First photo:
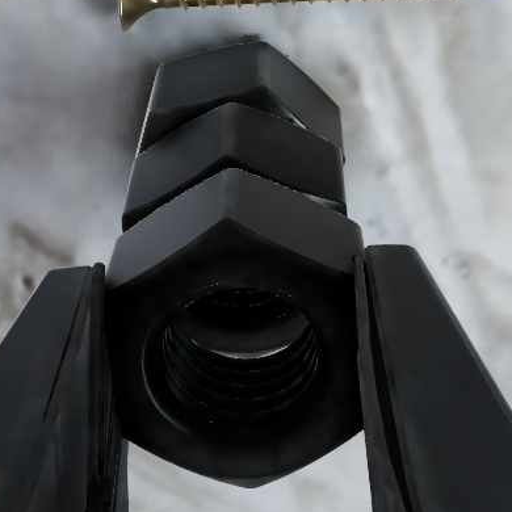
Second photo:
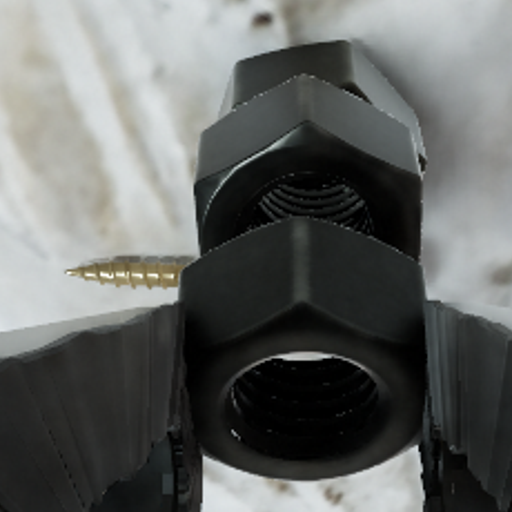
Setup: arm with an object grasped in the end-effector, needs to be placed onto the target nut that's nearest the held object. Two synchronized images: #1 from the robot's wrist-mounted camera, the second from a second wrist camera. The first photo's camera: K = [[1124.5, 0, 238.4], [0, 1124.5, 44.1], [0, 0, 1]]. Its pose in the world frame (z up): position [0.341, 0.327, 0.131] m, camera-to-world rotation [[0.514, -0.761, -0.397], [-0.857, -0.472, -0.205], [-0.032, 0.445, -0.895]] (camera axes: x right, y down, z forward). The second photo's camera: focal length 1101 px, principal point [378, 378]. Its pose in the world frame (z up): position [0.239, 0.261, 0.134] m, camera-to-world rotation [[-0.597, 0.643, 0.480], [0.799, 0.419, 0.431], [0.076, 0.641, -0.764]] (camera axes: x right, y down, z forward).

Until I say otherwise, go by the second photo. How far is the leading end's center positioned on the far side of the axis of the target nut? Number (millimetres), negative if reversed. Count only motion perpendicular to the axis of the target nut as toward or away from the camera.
2.6

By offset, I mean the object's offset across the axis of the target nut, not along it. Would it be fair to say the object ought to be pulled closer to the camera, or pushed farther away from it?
pulled

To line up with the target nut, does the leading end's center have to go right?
Yes

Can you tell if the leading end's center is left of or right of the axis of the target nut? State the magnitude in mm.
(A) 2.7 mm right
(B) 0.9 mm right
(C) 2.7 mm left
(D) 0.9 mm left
D

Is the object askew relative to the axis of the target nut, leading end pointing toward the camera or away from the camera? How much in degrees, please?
Toward, 9.8 degrees
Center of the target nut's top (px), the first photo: [237, 269]
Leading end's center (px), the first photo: [243, 289]
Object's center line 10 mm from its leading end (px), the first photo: [239, 352]
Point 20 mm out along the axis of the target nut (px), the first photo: [229, 431]
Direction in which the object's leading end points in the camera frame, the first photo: [0.03, -0.29, 0.96]
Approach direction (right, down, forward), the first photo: [0.03, -0.45, 0.89]
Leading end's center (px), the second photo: [303, 307]
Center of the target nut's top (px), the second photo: [311, 244]
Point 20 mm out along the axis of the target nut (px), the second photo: [318, 382]
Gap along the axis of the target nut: 6.3 mm
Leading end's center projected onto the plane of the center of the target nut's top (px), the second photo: [302, 268]
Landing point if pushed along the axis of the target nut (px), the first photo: [245, 246]

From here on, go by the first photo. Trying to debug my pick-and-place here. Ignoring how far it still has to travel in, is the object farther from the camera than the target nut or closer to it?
Closer

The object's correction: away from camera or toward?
Away from the camera.
